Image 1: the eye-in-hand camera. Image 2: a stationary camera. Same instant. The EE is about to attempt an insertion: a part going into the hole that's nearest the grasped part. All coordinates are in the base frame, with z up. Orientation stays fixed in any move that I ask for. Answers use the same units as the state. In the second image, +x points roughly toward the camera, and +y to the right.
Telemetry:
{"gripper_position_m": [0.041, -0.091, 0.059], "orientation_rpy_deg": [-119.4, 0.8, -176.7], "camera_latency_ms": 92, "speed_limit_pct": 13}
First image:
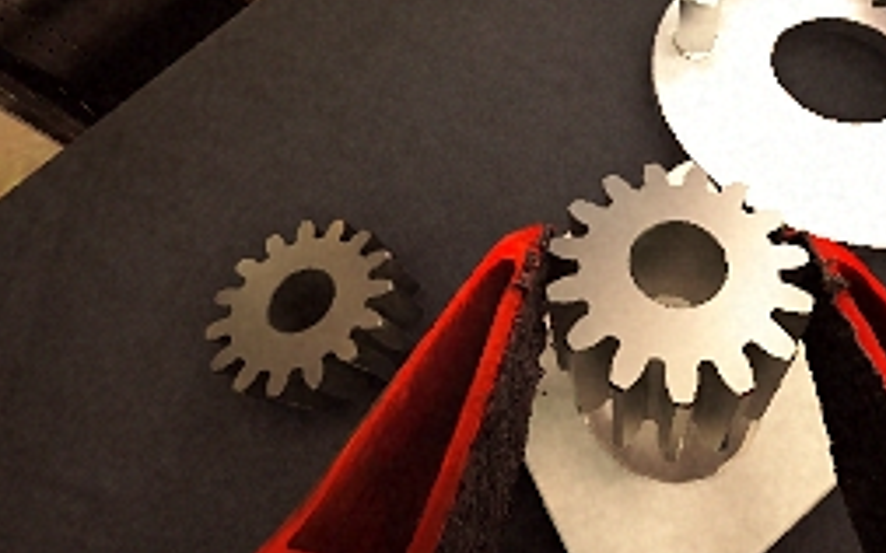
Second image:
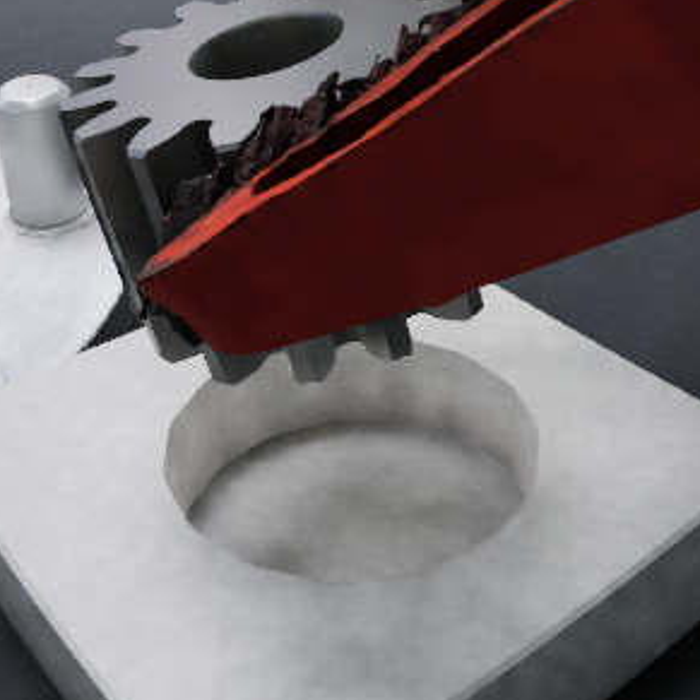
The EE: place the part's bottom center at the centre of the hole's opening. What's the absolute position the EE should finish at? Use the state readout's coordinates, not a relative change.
[0.039, -0.090, 0.031]
